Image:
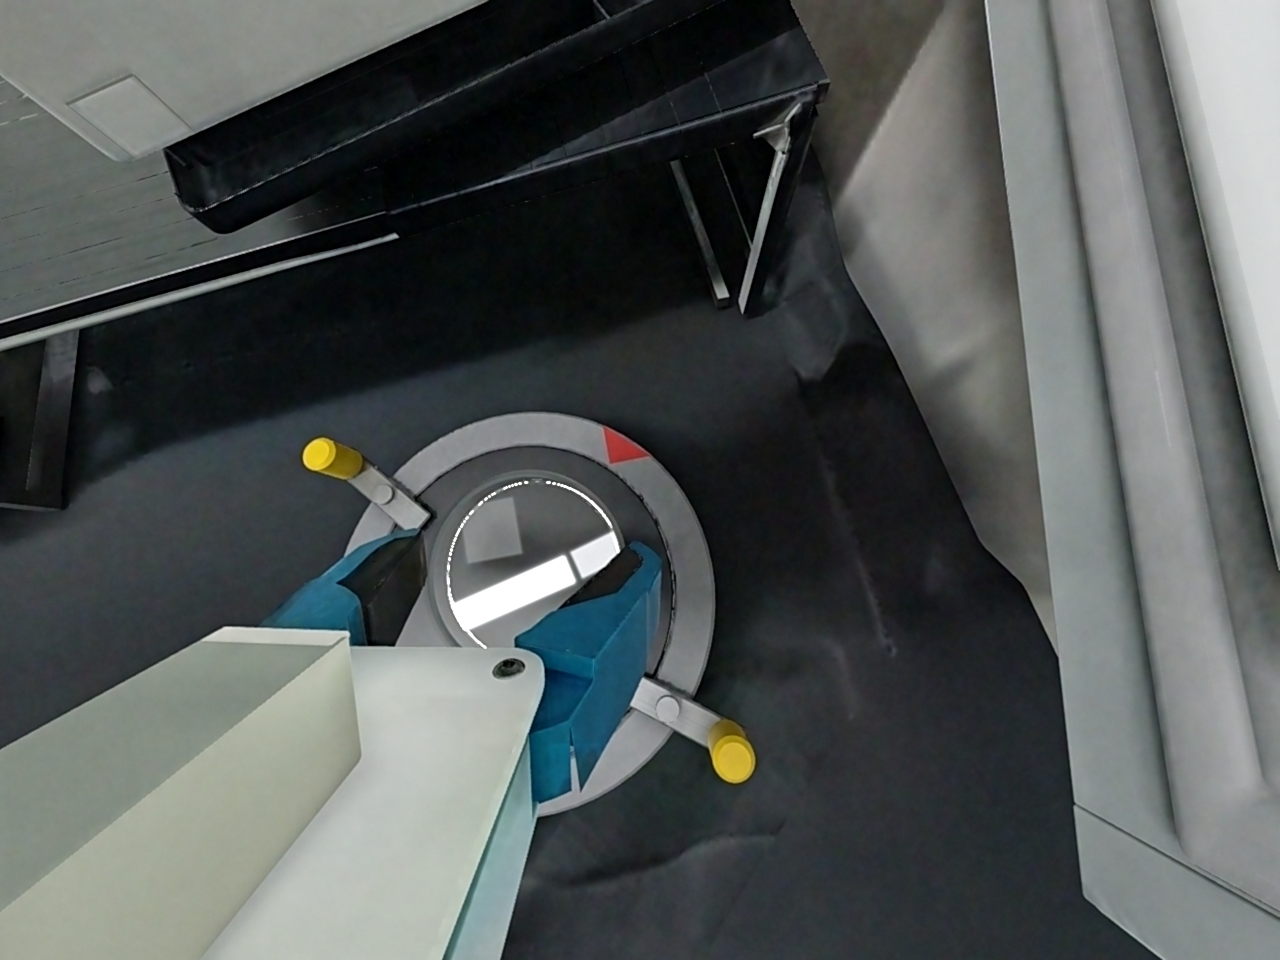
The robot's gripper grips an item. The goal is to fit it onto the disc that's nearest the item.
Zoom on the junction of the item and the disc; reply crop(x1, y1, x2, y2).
crop(130, 310, 740, 920)
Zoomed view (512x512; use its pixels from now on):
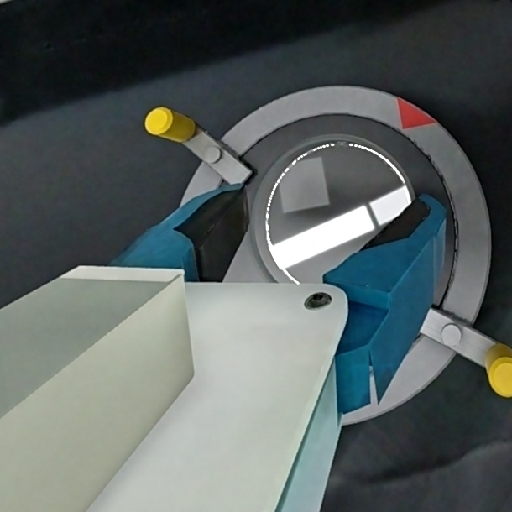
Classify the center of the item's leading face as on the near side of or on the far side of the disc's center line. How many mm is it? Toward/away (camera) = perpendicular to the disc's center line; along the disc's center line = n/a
Near side, 16.3 mm
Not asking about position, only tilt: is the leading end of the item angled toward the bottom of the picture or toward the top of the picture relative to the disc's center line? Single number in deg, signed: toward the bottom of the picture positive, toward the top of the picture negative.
-5
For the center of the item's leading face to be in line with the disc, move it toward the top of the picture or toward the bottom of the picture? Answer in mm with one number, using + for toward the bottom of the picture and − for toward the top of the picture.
+11.4
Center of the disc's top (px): (326, 236)
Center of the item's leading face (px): (338, 217)
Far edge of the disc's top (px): (201, 241)
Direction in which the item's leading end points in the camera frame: [0.08, 0.14, 0.99]
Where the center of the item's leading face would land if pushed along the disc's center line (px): (351, 218)
